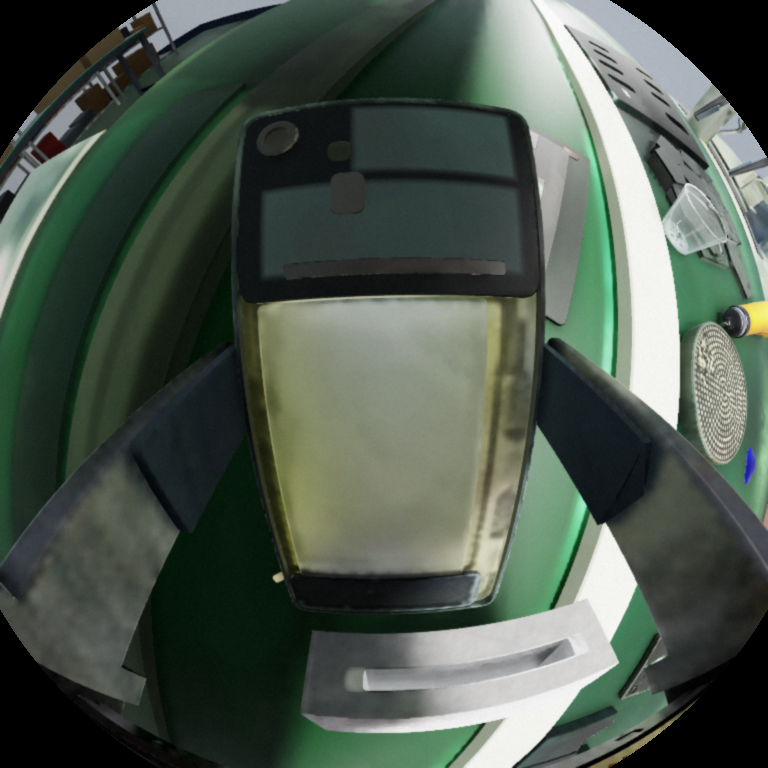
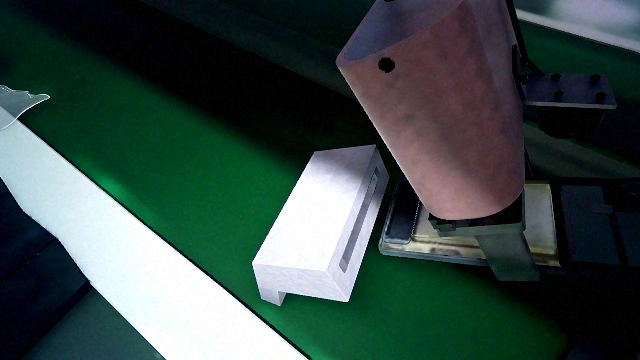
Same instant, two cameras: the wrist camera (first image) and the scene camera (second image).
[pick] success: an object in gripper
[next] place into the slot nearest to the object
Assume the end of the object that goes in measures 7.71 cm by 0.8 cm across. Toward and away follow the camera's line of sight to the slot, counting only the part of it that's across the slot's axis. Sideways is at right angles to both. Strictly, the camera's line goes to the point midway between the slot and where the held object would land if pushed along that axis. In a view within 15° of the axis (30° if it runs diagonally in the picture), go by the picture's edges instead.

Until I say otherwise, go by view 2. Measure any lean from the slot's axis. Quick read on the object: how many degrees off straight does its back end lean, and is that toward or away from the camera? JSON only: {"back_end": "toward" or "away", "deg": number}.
{"back_end": "away", "deg": 5}
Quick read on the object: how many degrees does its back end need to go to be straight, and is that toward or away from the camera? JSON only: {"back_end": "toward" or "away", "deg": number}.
{"back_end": "toward", "deg": 5}
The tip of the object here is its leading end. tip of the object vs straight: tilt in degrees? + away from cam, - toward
-5°
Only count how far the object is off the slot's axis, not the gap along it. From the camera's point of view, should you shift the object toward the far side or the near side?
The near side
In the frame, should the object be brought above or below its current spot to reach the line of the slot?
Below
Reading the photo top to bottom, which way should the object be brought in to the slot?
Toward the bottom
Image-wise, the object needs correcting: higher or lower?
Lower
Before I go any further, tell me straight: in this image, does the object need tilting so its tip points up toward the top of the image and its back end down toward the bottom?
No
